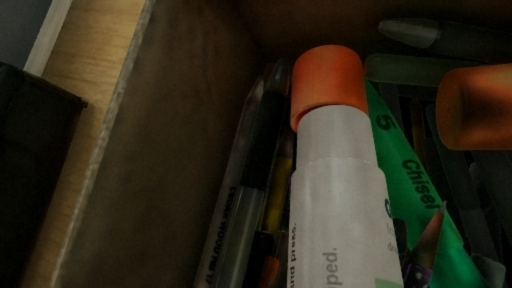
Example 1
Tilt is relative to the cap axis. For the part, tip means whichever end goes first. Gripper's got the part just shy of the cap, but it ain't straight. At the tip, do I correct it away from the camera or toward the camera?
Toward

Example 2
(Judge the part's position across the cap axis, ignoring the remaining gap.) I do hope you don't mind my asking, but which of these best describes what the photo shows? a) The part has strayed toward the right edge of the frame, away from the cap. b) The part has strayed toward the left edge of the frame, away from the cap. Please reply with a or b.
a

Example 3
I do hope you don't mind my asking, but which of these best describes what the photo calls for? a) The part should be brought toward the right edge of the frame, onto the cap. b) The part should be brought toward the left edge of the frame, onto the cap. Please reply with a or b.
b

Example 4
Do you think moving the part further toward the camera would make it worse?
Yes
